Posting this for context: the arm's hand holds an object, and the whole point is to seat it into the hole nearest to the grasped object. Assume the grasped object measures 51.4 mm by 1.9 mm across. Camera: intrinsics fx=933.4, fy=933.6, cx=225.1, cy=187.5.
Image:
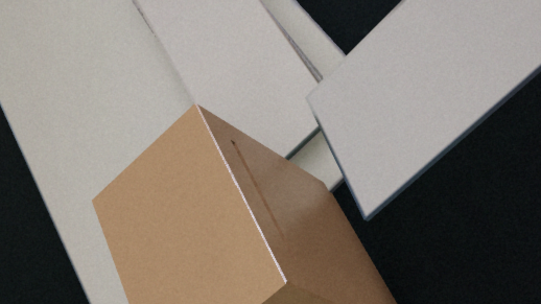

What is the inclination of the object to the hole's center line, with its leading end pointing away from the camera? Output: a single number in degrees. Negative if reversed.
10

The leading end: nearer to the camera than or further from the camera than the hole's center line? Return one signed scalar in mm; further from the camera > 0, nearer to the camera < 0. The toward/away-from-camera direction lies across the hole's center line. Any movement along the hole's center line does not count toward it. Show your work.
Leading end at (334, 157), hole at (262, 197)
Gap along the axis ≈ 24.7 mm
Pushed straight in, it lands at (276, 206)
Its miss has a component of 4.6 px further from the camera
Scale that way ≈ 0.93 px/mm
Offset = 4.6 / 0.93 = 4.9 mm
Final answer: 4.9

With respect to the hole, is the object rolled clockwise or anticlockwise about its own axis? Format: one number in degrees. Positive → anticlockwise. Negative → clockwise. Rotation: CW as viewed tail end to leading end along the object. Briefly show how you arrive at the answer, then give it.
Across its leading end, its midline runs from (305, 99) to (366, 220)
Matched to the hole, that would run from (305, 99) to (366, 220)
So it's rolled about 0°
Final answer: 0
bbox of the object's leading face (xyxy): [303, 99, 368, 221]
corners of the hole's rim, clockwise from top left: (230, 139), (235, 142), (297, 260), (292, 258)
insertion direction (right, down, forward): [-0.71, 0.63, 0.32]
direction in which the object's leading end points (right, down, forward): [-0.63, 0.62, 0.47]
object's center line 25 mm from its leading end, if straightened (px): (395, 104)
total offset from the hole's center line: 7.2 mm
